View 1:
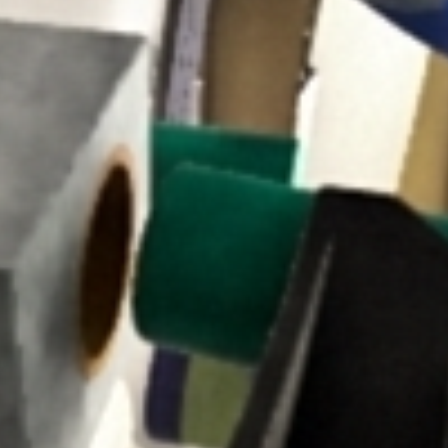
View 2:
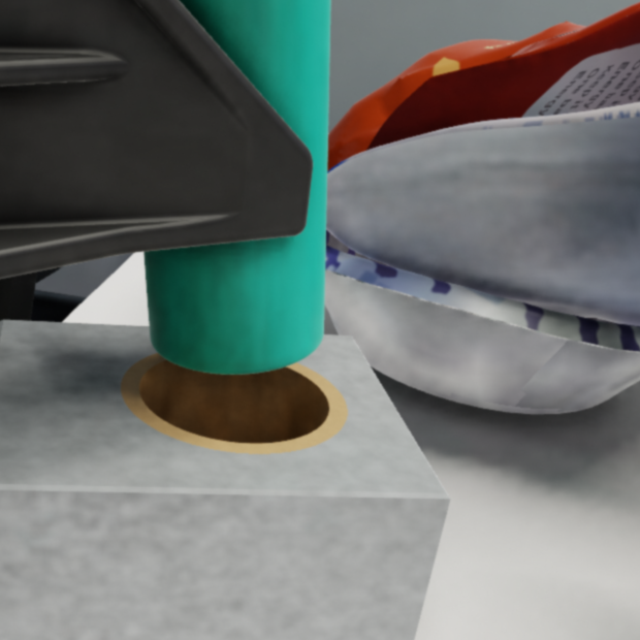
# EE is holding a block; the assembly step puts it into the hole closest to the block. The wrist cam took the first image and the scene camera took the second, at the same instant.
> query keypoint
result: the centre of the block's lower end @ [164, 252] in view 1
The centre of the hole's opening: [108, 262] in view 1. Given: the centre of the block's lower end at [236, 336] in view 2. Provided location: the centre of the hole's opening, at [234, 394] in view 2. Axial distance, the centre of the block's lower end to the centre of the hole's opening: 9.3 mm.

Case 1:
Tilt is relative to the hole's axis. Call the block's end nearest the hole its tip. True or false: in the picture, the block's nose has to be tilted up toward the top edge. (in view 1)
False
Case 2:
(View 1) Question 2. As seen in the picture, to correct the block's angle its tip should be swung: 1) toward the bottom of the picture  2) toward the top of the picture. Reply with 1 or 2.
1
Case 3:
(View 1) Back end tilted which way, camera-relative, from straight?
Toward the camera.
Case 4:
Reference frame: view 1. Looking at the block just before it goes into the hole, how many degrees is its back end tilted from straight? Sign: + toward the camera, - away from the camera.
+6.3°
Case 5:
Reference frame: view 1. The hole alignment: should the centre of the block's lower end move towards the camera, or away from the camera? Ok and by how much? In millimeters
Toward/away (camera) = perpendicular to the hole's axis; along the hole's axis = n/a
Away, 2.3 mm
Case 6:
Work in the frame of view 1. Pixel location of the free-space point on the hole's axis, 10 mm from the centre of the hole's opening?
[168, 270]
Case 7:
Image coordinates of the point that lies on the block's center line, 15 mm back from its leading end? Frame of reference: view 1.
[254, 273]
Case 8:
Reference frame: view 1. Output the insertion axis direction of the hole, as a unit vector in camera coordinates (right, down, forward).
[-0.98, -0.10, 0.19]
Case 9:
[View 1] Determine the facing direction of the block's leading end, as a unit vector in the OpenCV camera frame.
[-0.94, -0.17, 0.31]
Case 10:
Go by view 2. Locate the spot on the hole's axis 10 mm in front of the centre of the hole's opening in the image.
[241, 341]
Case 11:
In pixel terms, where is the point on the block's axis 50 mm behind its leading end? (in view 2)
[228, 30]
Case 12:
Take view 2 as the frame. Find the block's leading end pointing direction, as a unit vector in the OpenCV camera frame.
[0.04, 0.88, 0.47]
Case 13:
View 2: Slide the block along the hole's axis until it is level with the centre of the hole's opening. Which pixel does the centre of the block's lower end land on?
[230, 384]
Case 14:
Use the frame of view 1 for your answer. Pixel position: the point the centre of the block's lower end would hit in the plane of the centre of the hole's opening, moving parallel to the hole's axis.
[107, 244]
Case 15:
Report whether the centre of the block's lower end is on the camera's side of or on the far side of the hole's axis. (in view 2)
Far side
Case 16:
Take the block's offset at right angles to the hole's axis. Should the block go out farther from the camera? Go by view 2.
No
